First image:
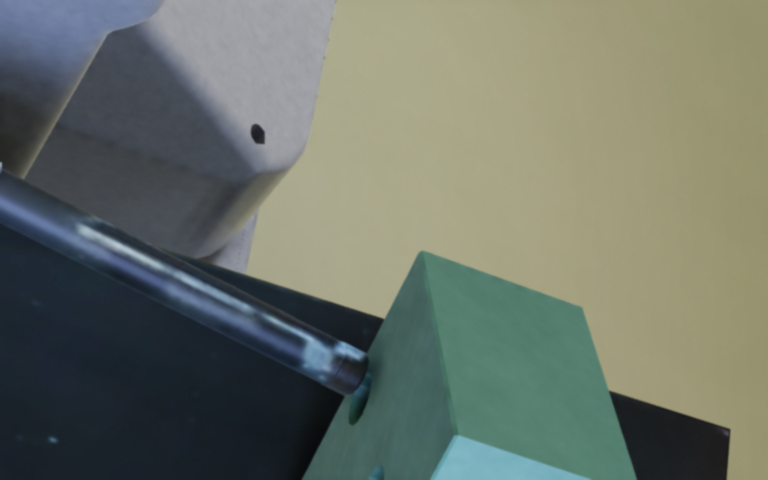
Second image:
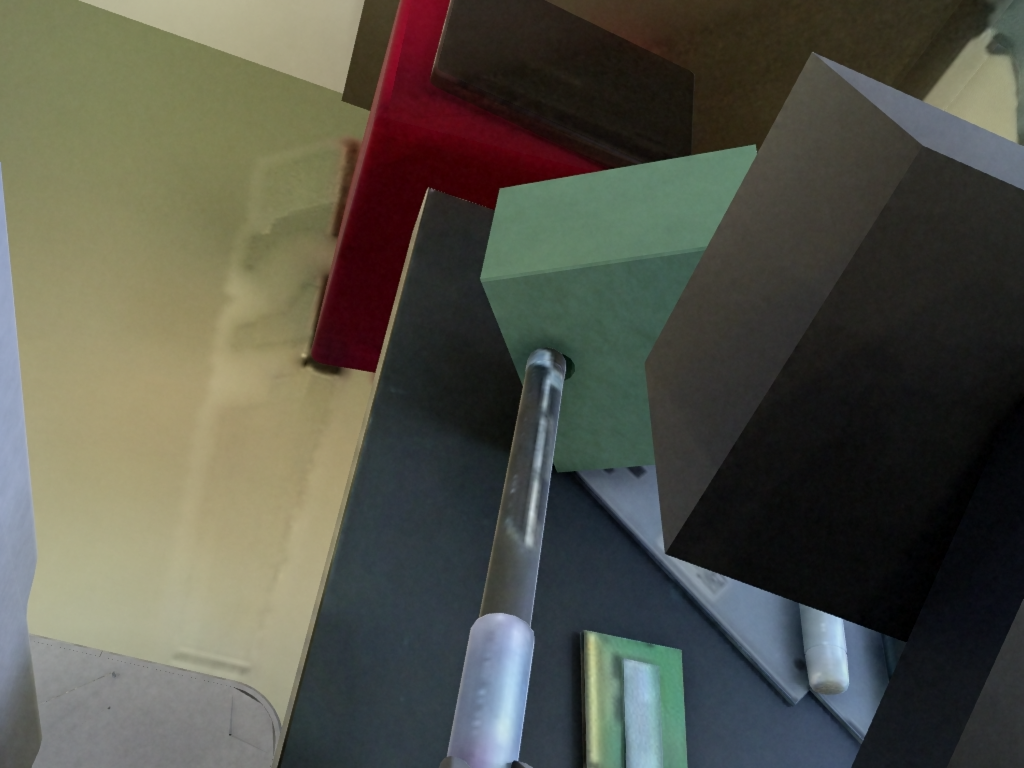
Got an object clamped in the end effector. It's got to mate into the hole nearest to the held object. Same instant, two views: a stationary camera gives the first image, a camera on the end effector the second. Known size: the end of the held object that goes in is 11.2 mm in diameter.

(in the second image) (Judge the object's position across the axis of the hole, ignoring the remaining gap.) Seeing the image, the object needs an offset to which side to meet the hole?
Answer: The right

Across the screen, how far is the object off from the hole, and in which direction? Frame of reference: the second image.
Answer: 1.9 mm to the left

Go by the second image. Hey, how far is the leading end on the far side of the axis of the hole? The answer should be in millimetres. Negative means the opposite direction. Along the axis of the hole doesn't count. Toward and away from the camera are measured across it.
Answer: -5.4

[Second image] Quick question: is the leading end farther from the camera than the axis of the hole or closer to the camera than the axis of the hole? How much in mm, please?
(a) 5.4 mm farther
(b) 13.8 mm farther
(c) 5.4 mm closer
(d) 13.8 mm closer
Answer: c

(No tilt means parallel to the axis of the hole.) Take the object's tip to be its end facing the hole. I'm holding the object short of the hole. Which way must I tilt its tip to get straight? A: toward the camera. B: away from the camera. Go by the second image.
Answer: A

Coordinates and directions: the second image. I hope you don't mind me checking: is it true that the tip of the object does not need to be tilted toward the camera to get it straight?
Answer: No
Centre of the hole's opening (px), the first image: (359, 399)
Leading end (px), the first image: (356, 375)
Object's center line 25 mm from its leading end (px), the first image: (265, 328)
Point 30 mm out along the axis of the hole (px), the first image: (239, 358)
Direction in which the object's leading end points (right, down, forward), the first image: [0.82, 0.44, 0.37]
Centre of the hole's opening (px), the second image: (553, 367)
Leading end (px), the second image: (547, 362)
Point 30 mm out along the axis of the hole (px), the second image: (543, 447)
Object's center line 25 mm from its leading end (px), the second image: (538, 416)
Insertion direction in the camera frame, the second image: [0.12, -0.73, 0.67]
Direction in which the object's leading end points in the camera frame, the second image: [0.12, -0.60, 0.79]
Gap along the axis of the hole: 3.4 mm
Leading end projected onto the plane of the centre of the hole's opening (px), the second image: (548, 353)
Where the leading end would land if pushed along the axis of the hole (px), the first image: (370, 379)

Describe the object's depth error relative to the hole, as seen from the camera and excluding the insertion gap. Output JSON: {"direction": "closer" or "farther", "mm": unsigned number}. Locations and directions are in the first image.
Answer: {"direction": "closer", "mm": 2.8}
